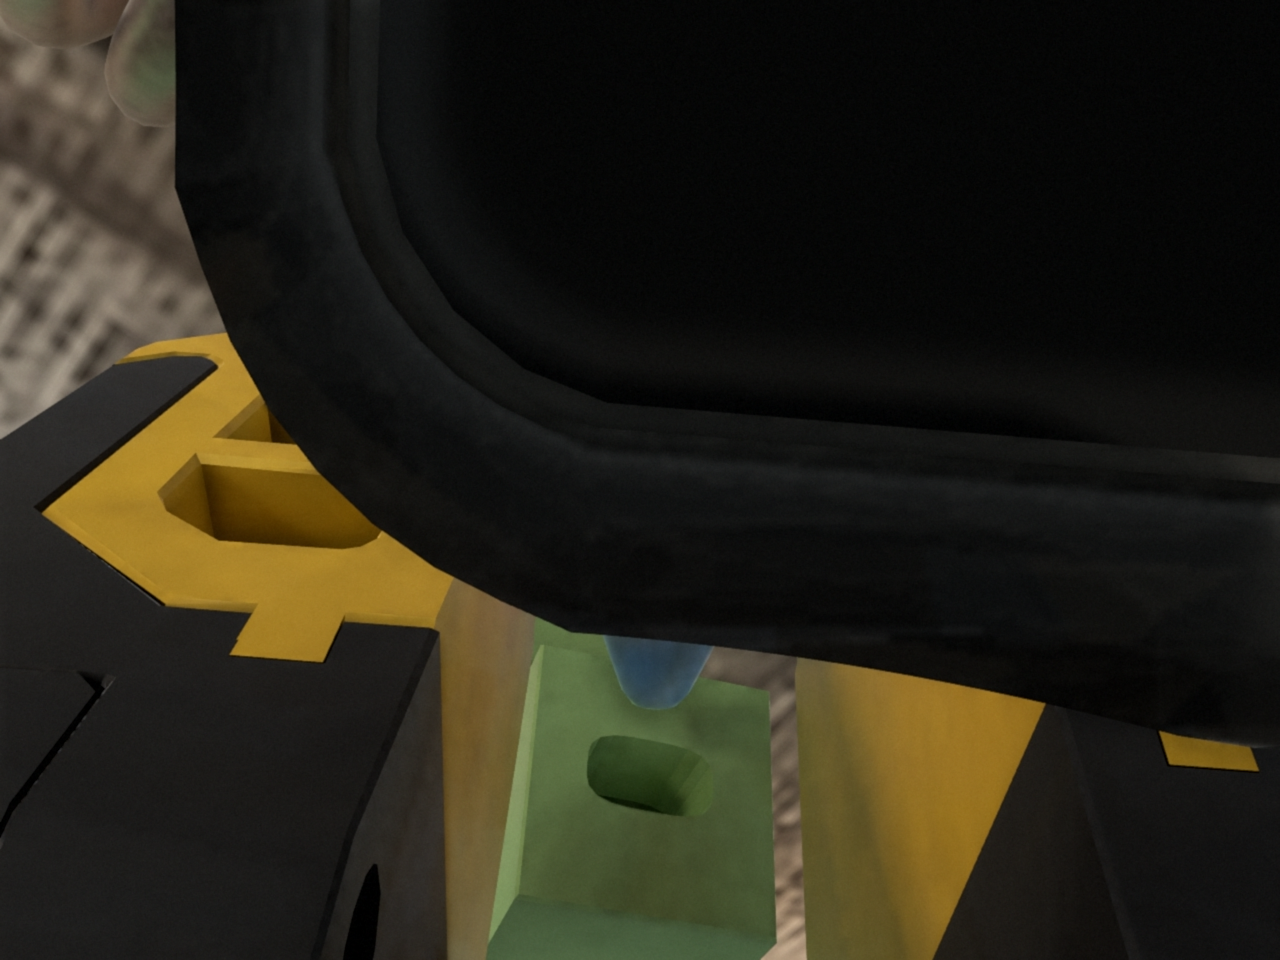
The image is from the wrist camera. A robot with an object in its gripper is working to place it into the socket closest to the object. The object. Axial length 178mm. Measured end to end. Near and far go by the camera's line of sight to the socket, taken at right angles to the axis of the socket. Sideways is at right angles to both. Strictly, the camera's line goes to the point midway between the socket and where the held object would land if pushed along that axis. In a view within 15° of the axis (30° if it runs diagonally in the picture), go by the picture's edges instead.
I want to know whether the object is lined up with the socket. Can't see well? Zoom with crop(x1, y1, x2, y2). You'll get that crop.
crop(450, 520, 790, 860)
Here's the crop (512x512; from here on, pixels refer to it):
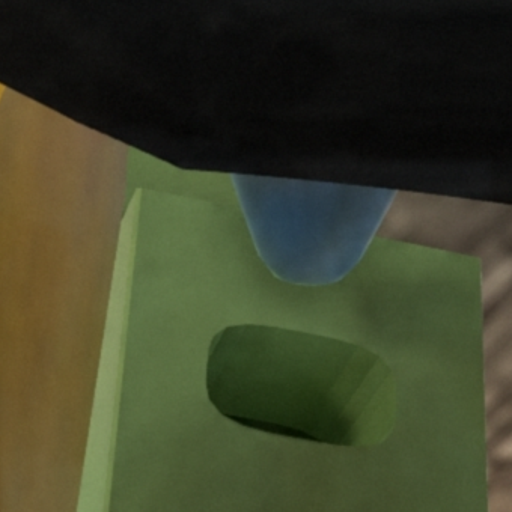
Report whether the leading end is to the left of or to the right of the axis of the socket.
left
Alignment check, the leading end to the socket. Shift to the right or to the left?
right
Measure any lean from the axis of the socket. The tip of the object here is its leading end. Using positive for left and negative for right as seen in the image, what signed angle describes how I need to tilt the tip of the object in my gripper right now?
15°
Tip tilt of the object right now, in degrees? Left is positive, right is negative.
-15°
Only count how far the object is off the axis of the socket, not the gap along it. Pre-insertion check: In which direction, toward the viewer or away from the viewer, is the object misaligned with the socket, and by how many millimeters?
Away from the viewer, 5.1 mm
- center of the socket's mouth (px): (302, 384)
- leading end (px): (307, 271)
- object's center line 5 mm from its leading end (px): (310, 228)
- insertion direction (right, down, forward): [-0.30, 0.63, 0.72]
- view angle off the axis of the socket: 33°
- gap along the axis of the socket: 4.5 mm
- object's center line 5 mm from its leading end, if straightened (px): (329, 233)
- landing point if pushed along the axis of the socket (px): (287, 302)
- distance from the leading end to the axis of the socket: 6.4 mm
